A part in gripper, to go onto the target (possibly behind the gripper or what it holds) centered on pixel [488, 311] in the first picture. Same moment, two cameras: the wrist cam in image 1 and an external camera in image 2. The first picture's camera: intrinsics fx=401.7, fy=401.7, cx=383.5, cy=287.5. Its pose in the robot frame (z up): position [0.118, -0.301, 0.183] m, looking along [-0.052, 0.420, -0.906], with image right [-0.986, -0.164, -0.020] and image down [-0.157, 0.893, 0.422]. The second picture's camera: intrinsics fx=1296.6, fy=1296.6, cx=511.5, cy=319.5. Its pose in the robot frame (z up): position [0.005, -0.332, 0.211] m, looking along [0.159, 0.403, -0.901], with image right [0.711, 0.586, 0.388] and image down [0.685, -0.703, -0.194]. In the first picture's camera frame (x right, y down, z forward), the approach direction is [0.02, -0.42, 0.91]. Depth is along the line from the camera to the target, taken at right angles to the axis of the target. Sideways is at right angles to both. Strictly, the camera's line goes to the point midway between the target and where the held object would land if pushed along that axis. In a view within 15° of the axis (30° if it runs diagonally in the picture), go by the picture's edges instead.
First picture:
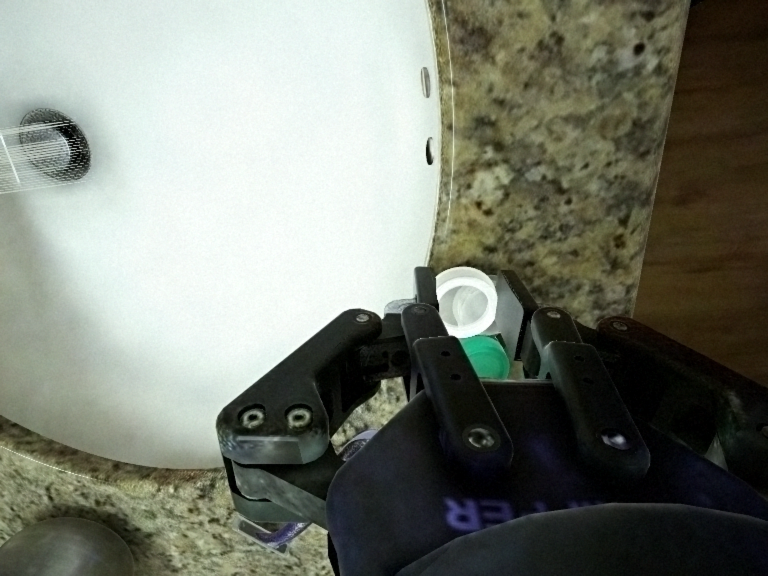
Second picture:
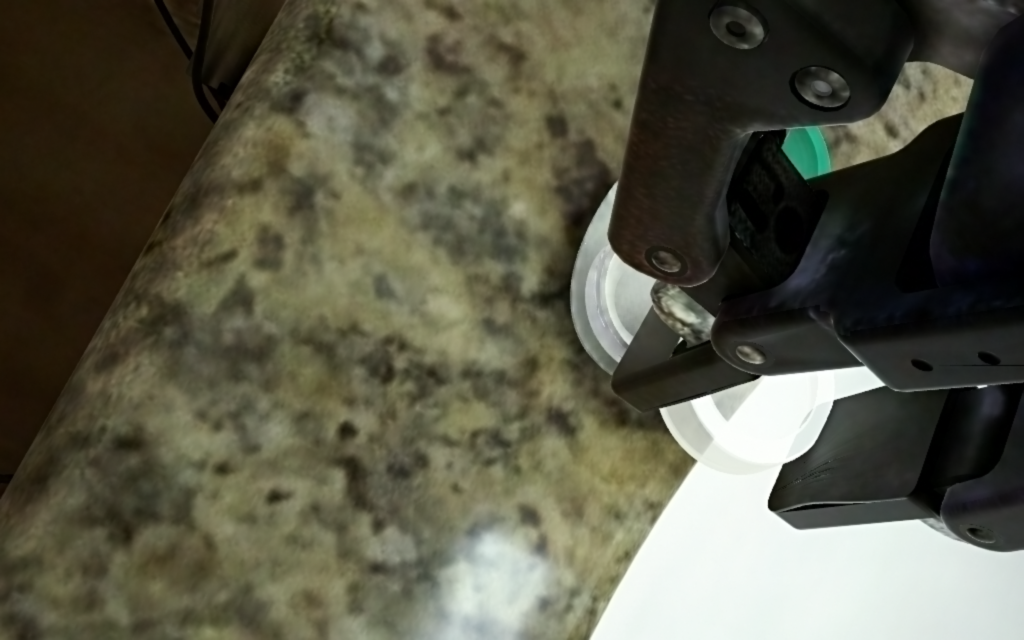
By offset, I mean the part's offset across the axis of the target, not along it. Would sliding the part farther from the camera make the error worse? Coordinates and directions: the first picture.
No
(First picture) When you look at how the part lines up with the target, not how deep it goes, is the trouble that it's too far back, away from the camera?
No
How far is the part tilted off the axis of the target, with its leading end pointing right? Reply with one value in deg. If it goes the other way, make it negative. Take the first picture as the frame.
0
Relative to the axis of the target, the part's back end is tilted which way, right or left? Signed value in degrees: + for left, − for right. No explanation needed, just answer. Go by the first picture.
0
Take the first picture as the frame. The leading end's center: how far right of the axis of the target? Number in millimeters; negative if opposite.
-10
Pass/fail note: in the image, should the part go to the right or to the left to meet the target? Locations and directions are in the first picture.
To the right
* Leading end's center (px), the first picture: (460, 299)
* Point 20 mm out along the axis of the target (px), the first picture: (498, 333)
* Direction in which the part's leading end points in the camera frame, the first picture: [0.02, -0.43, 0.90]
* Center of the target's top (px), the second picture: (668, 296)
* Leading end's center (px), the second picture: (733, 382)
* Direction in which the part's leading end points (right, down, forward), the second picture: [-0.40, 0.20, 0.90]
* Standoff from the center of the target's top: 7 mm
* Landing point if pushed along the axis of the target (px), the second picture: (710, 389)
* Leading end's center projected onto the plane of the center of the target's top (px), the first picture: (457, 292)
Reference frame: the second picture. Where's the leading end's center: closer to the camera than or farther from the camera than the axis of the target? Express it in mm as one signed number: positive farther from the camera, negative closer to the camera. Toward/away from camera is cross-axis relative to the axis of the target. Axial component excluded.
+2
